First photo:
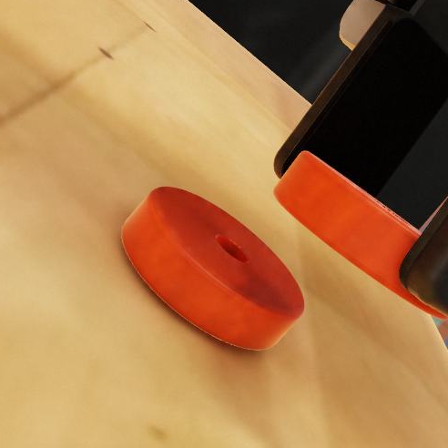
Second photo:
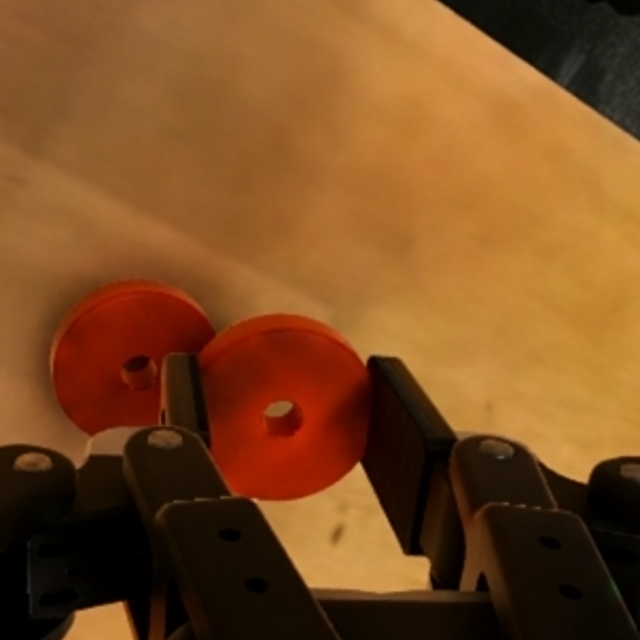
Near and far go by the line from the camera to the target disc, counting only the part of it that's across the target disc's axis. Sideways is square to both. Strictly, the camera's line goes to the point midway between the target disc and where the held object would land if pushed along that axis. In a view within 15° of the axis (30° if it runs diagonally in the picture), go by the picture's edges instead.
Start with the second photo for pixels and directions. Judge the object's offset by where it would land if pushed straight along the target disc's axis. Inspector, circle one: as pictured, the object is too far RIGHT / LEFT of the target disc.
Right

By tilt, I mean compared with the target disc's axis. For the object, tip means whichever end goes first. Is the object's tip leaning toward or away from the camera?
It's leaning away from the camera.

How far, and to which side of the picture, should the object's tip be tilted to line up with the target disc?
7° to the left

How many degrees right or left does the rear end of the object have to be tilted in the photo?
7° right.

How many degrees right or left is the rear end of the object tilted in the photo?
7° left.
